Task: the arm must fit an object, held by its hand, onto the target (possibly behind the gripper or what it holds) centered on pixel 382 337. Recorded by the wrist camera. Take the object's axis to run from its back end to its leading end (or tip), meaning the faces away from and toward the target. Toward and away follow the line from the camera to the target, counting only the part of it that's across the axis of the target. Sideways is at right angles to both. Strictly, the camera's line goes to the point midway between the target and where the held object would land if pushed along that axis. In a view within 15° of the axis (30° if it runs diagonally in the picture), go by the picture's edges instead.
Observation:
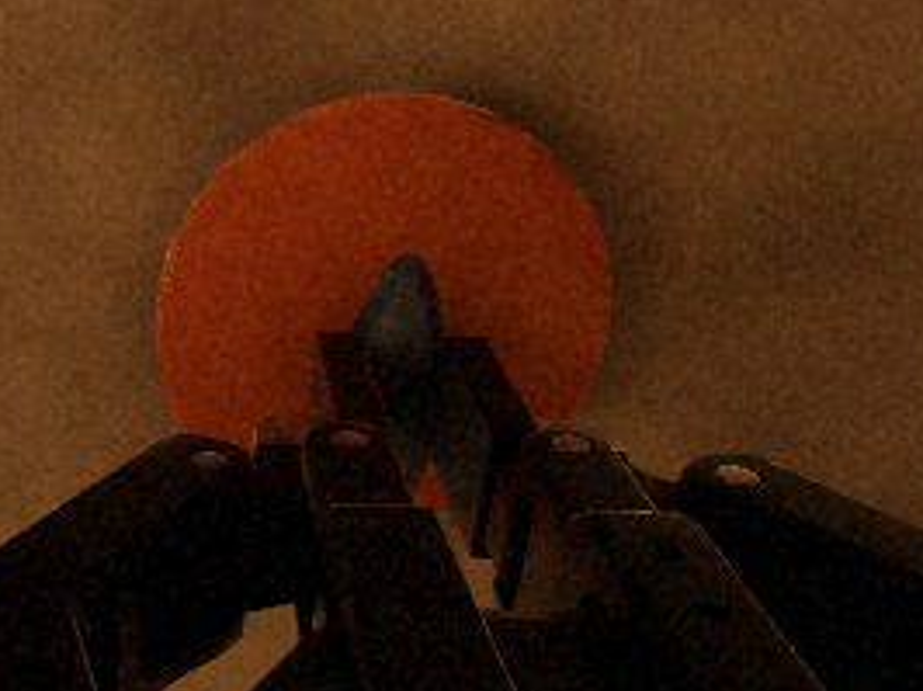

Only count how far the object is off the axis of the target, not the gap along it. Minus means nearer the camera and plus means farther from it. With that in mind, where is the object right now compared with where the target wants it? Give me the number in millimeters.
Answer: +10.0 mm
